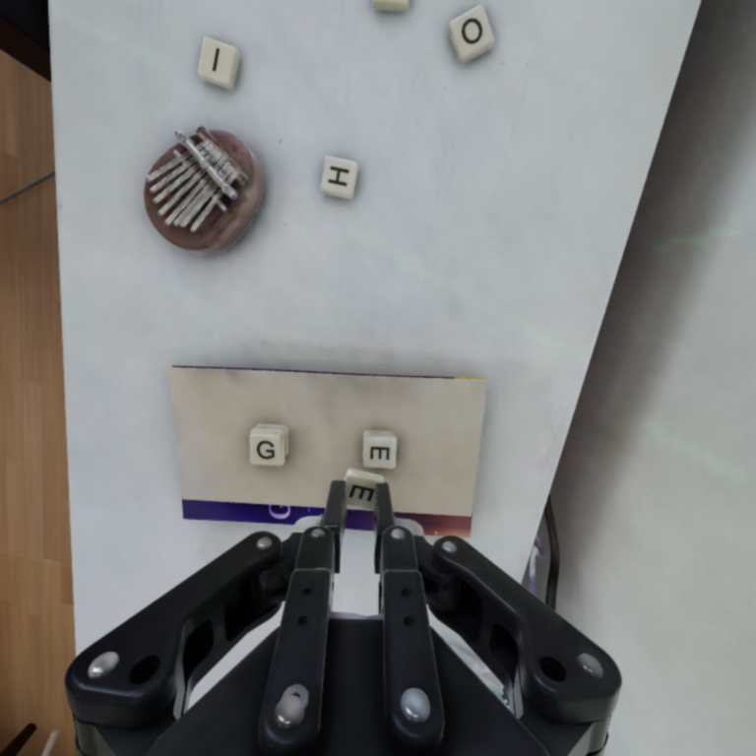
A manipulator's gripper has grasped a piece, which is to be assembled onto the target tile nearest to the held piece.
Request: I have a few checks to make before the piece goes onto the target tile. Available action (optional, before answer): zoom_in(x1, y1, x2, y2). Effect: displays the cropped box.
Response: zoom_in(330, 420, 440, 530)
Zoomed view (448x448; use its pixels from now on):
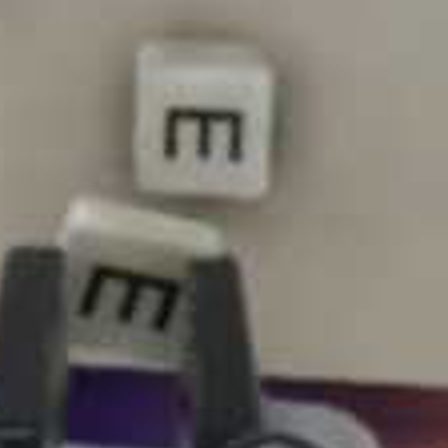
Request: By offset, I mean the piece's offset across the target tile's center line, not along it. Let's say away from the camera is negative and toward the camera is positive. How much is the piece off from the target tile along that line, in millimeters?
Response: -6.8 mm
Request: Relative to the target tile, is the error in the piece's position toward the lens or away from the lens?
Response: Away from the lens
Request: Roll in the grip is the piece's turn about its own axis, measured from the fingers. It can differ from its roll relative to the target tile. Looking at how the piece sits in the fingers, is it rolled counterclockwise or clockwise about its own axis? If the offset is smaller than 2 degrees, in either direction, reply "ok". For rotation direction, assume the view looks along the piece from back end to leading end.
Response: Clockwise
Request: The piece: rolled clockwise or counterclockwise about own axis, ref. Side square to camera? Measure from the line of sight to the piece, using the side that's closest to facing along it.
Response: Clockwise
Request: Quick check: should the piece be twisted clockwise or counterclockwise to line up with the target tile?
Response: counterclockwise
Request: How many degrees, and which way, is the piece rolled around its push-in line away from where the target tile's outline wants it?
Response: 14.8° clockwise.
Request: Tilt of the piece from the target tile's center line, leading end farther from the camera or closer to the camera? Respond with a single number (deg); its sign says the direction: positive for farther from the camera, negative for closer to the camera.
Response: -9.1
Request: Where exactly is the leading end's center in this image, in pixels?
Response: (128,270)
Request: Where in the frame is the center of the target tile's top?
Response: (202,135)
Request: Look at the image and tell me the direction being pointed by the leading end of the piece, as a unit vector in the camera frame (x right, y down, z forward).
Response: [-0.02, -0.38, 0.93]
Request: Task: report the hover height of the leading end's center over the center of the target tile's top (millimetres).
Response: 27.4 mm
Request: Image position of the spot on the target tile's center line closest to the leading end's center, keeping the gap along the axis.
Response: (193,230)
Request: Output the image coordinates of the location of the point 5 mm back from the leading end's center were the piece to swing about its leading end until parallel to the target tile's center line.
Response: (123,292)
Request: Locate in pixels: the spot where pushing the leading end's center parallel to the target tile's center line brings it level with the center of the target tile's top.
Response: (146,170)
